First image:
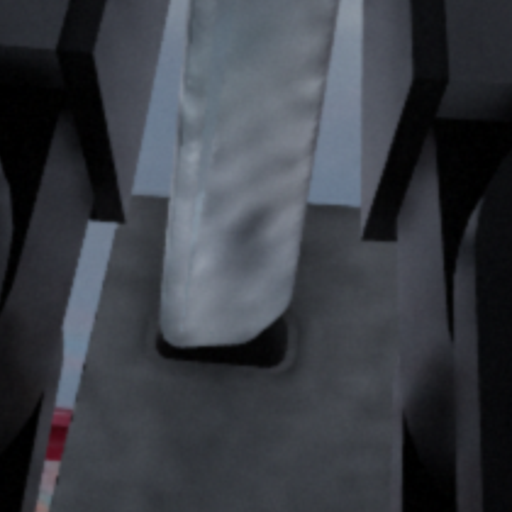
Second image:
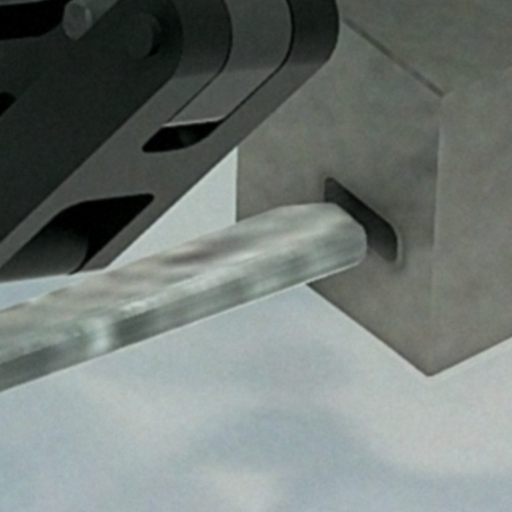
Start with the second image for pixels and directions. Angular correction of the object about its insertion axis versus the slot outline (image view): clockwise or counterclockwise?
clockwise

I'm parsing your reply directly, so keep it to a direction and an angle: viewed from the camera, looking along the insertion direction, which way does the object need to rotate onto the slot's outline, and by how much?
clockwise 15°

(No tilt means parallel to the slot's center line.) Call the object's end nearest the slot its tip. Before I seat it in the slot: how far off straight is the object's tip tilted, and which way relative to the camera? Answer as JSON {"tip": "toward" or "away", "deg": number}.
{"tip": "away", "deg": 3}

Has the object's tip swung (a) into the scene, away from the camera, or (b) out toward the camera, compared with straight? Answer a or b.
a

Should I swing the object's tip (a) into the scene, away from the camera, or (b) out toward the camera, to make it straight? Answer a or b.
b

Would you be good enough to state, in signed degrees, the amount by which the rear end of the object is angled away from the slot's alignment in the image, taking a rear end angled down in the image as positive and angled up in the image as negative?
-3°

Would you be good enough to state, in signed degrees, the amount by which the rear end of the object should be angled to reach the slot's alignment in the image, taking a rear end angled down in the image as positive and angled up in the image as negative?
+3°

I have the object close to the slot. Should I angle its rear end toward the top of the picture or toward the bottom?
Bottom
